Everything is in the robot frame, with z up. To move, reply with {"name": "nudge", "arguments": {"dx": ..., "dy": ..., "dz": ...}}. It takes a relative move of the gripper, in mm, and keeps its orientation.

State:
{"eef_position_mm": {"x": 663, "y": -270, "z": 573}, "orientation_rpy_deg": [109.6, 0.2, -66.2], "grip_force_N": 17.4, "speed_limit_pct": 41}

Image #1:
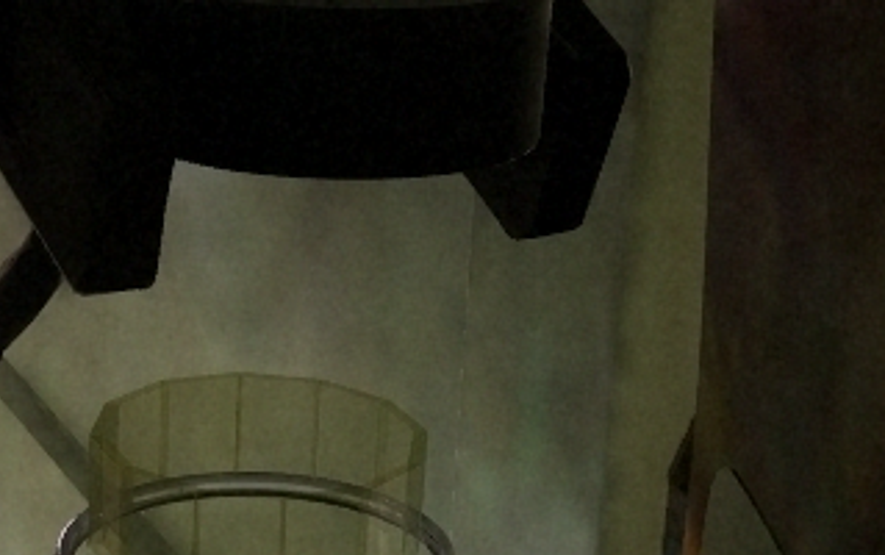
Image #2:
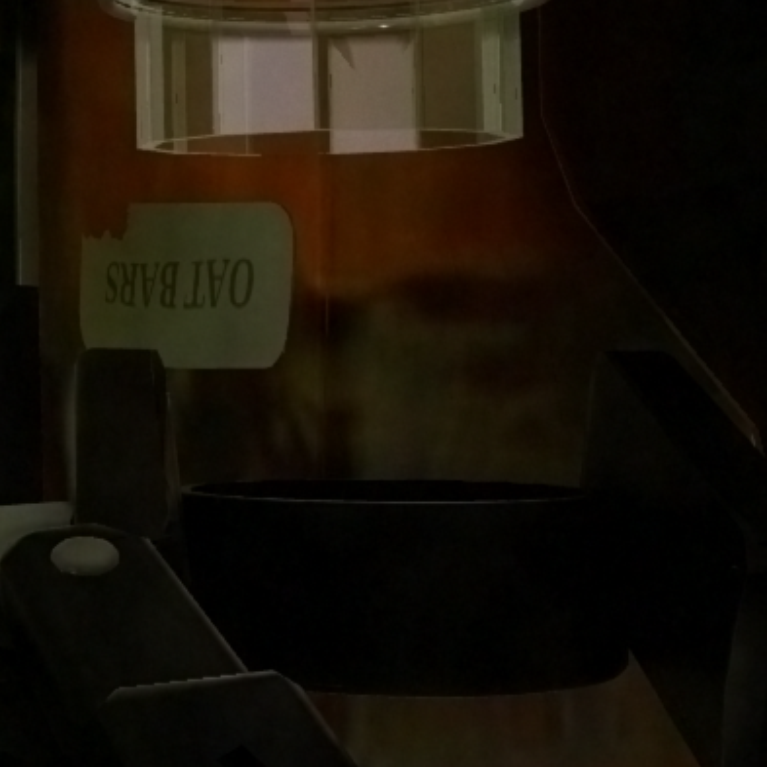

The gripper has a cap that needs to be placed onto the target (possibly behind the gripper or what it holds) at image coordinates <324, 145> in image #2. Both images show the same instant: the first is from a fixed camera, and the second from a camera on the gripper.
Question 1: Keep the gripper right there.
{"name": "nudge", "arguments": {"dx": 0, "dy": 0, "dz": 0}}
